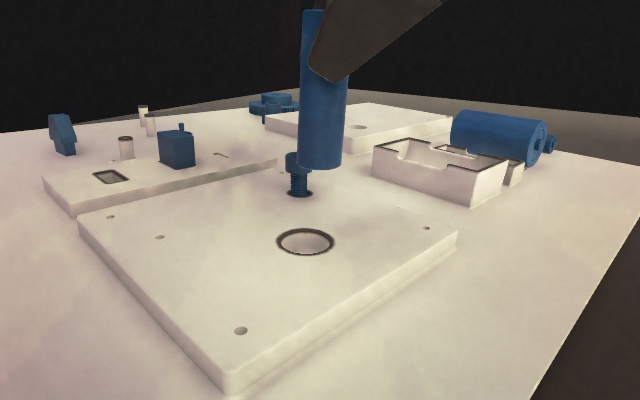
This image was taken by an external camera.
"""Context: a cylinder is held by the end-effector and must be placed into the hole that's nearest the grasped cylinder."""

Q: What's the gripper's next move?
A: Shift the cylinder 3.9 mm left and 4.3 mm towards the camera. Then guide it straight in.
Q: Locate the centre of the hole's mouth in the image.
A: (305, 241)
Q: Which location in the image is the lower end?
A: (318, 165)
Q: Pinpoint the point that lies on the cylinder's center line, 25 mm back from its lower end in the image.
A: (323, 92)
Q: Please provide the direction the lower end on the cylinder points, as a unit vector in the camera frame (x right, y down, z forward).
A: [-0.06, 0.93, 0.37]
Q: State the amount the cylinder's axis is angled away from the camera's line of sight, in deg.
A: 73°
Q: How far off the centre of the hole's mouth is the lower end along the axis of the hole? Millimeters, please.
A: 28.2 mm
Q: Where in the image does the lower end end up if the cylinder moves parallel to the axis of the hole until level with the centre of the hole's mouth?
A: (316, 236)
